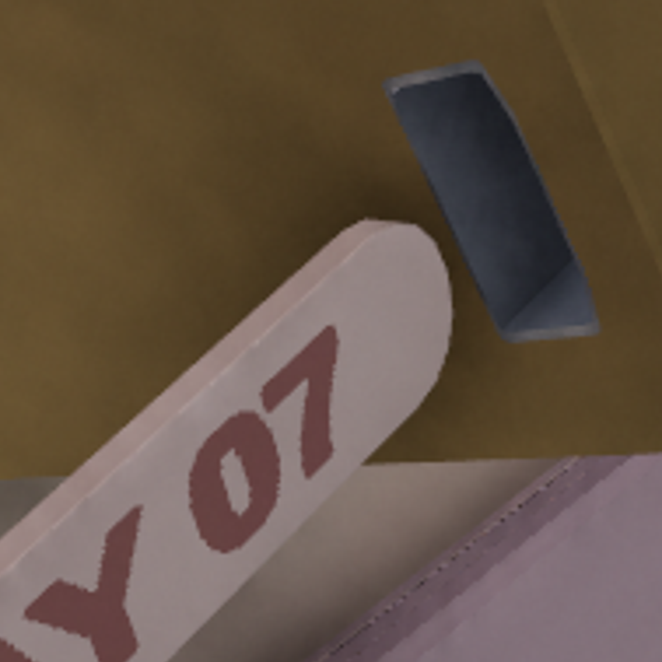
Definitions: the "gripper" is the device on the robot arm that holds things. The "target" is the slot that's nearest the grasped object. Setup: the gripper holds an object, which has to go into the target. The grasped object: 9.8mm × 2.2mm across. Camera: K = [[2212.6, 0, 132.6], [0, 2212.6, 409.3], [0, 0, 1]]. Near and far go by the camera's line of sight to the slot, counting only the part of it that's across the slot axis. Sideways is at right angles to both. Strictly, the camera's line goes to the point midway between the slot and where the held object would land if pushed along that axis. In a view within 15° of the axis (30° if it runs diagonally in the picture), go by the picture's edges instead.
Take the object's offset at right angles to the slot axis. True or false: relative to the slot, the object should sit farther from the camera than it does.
False

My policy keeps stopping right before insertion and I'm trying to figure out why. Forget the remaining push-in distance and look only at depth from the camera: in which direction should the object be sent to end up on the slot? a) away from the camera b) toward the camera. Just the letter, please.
b

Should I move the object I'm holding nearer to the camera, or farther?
I should move it nearer.

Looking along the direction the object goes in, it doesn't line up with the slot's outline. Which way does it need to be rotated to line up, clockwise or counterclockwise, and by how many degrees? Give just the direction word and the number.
counterclockwise 13

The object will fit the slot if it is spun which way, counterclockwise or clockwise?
counterclockwise
